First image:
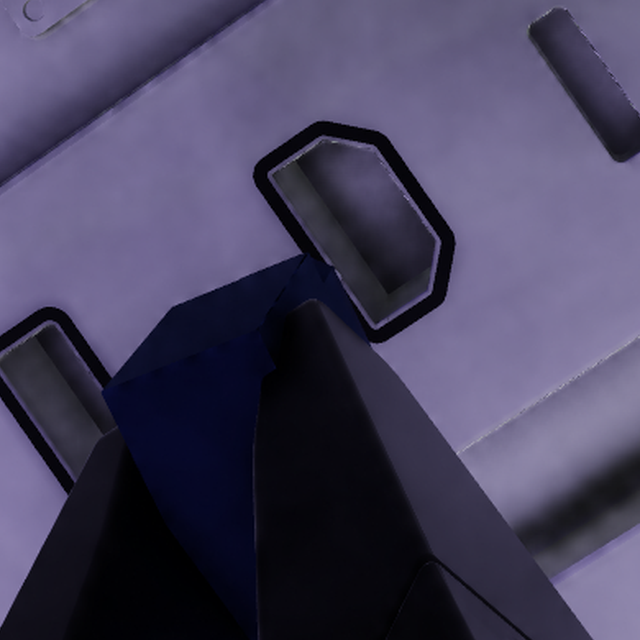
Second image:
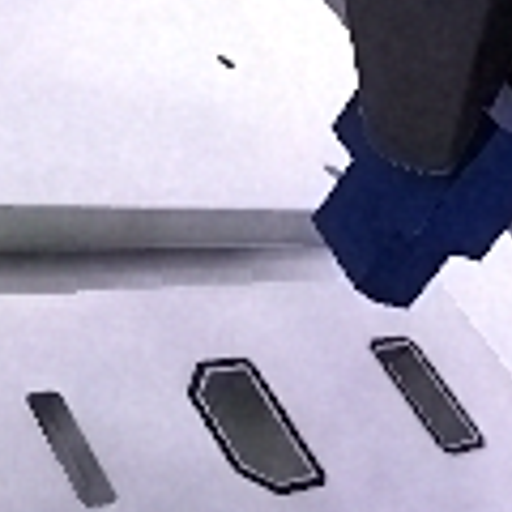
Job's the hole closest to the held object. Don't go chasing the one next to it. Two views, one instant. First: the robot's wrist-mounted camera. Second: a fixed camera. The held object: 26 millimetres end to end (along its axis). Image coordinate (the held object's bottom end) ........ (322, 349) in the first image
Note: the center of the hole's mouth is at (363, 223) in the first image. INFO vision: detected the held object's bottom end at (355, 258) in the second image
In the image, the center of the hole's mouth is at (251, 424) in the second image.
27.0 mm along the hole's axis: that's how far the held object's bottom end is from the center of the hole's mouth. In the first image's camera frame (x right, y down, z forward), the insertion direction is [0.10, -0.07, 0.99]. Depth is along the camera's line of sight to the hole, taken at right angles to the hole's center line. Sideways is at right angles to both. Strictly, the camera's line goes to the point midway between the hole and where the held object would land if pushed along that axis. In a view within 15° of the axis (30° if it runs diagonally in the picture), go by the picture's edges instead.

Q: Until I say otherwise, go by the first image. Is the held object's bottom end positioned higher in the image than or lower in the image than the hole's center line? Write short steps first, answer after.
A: Leading end at (322, 349), hole at (363, 223)
Gap along the axis ≈ 27.0 mm
Pushed straight in, it lands at (363, 272)
Its miss has a component of 49.0 px toward the bottom of the picture
Scale that way ≈ 9.66 px/mm
Offset = 49.0 / 9.66 = 5.1 mm
So: Lower
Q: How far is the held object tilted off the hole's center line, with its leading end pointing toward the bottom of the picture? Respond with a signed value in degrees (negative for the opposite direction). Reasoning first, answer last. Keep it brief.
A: Leading end at (322, 349)
20 mm back along its center line: (266, 457)
If it were straight, that would be at (279, 431)
The difference has a component of 26.5 px toward the bottom of the picture
At about 13.71 px/mm, that's 26.5 / 13.71 = 1.9 mm
Its back end leans asin(1.9 / 20) = 5° that way, so its leading end points toward the top of the picture
So: -5
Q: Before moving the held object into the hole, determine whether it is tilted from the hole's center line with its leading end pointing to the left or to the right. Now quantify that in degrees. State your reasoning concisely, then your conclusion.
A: Leading end at (322, 349)
20 mm back along its center line: (266, 457)
If it were straight, that would be at (279, 431)
The difference has a component of 13.2 px to the left
At about 13.85 px/mm, that's 13.2 / 13.85 = 1.0 mm
Its back end leans asin(1.0 / 20) = 3° that way, so its leading end points to the right
So: Right, 3°
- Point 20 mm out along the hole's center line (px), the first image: (335, 270)
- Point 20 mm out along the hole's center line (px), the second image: (327, 323)
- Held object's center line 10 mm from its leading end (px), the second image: (402, 195)
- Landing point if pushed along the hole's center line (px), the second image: (252, 398)
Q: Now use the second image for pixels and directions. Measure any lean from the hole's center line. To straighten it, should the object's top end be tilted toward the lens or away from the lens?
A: Toward the lens, 6 degrees.
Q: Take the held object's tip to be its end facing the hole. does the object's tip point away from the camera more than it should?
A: no
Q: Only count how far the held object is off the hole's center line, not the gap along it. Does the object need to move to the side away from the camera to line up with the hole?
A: No
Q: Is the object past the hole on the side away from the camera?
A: Yes
